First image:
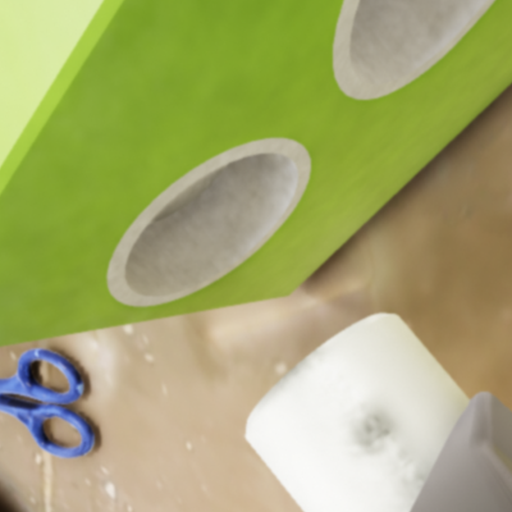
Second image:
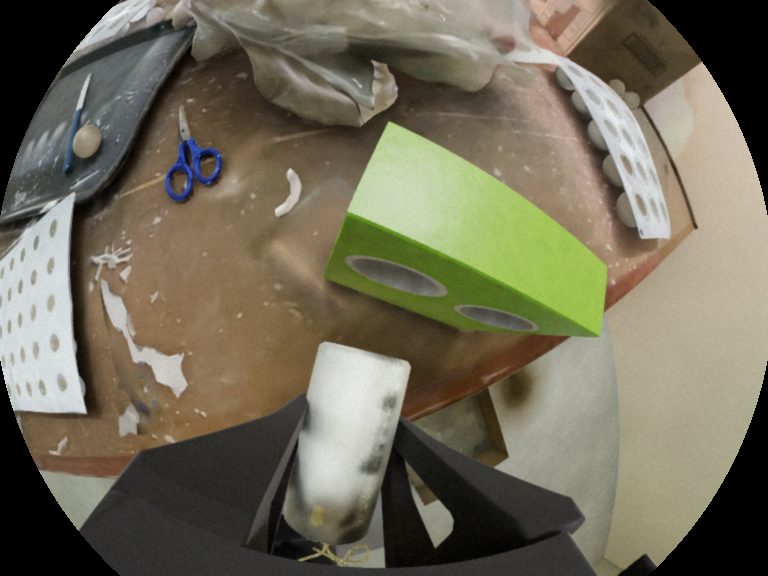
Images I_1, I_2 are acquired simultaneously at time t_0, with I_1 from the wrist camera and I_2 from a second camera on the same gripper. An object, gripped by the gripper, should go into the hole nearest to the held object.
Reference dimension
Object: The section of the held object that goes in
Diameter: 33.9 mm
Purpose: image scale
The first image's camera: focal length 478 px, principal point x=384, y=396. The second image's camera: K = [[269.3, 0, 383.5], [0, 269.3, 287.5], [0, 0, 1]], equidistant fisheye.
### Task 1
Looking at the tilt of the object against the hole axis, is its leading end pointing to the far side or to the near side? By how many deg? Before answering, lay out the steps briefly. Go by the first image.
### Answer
Leading end at x=320, y=372
20 mm back along its center line: x=392, y=459
If it were straight, that would be at x=390, y=459
The difference has a component of 2.7 px to the near side
At about 1.0 px/mm, that's 2.7 / 1.0 = 2.7 mm
Its rear end leans asin(2.7 / 20) = 8° that way, so its leading end points to the far side
Final answer: 8 deg to the far side

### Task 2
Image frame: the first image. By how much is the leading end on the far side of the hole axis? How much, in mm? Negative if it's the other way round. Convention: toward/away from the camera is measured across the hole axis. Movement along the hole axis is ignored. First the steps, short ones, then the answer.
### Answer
The first image: leading end at x=320, y=372, hole at x=218, y=231
The second image: leading end at x=365, y=352, hole at x=395, y=278
Let g be the gap along the axis, d the offset away from the first image's camera, and s the offset to the right in the first image
s ≈ -1.7 mm
In the first image it looks 27.7 mm out along the axis: 0.93 g + 0.38 d = 27.7
In the second image it looks -1.6 mm across the axis (right is positive): -0.63 d + 0.77 s = -1.6
Solving: g = 29.6 mm, d = 0.5 mm
Final answer: 0.5
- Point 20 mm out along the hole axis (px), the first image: x=292, y=322
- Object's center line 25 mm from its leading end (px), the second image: x=350, y=417
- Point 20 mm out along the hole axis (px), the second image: x=378, y=328
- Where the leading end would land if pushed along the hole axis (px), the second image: x=391, y=276
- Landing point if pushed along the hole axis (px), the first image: x=211, y=237

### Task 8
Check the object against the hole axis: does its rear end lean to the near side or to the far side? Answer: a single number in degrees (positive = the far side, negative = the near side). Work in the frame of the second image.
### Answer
-6
